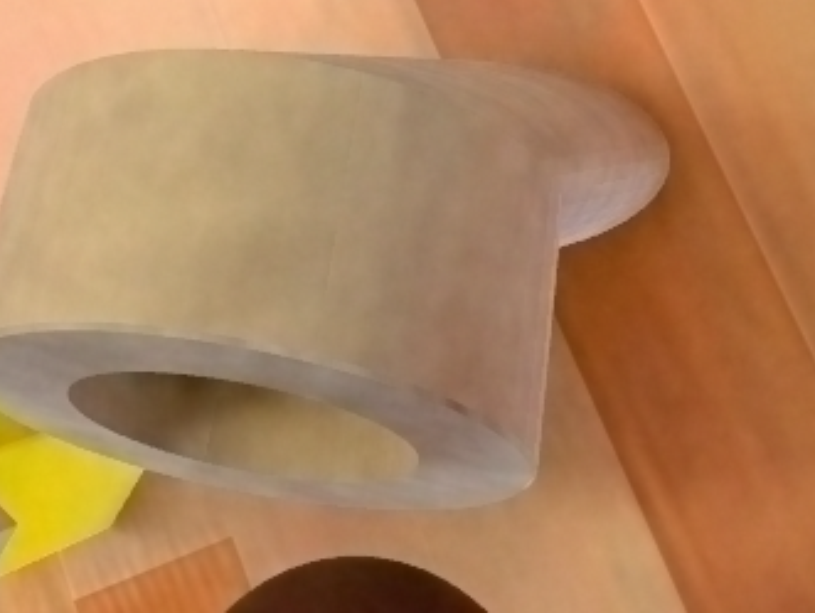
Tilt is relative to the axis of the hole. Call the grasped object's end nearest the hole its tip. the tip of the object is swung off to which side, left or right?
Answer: left

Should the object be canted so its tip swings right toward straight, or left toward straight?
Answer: Right

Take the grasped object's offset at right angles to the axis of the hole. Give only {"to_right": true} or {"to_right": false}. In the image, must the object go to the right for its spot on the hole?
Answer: {"to_right": false}

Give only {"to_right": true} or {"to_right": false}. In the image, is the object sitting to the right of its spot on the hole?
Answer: {"to_right": true}

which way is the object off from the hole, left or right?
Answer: right

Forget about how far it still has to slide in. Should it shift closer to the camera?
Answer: No

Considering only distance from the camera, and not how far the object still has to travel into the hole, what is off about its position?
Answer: It is too close to the camera
